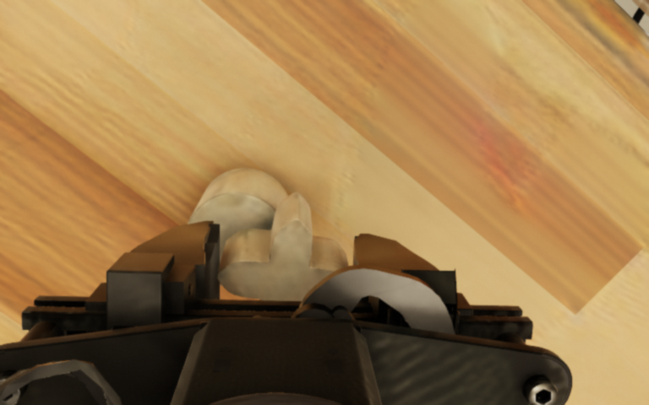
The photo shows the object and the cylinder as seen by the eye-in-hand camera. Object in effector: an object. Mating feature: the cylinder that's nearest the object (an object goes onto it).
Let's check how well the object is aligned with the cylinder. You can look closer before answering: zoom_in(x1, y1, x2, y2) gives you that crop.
zoom_in(120, 55, 470, 405)
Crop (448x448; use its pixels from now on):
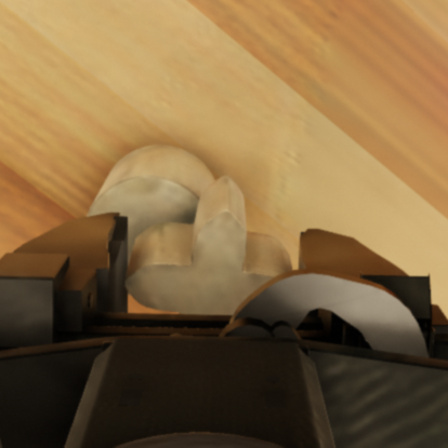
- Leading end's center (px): [213, 248]
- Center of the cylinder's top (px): [149, 239]
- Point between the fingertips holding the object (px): [212, 269]
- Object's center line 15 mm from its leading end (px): [212, 274]
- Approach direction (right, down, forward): [-0.02, -0.27, 0.96]
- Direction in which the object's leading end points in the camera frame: [-0.04, -0.28, 0.96]
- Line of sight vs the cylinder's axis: 20°
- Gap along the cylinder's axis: 2 mm
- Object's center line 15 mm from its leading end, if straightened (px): [211, 273]
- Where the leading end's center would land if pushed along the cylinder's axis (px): [213, 244]

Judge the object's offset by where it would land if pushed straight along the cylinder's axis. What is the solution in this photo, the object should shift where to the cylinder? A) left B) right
A

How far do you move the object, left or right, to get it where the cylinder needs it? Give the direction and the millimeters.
14 mm left

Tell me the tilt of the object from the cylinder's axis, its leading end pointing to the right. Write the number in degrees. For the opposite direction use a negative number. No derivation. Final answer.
-1
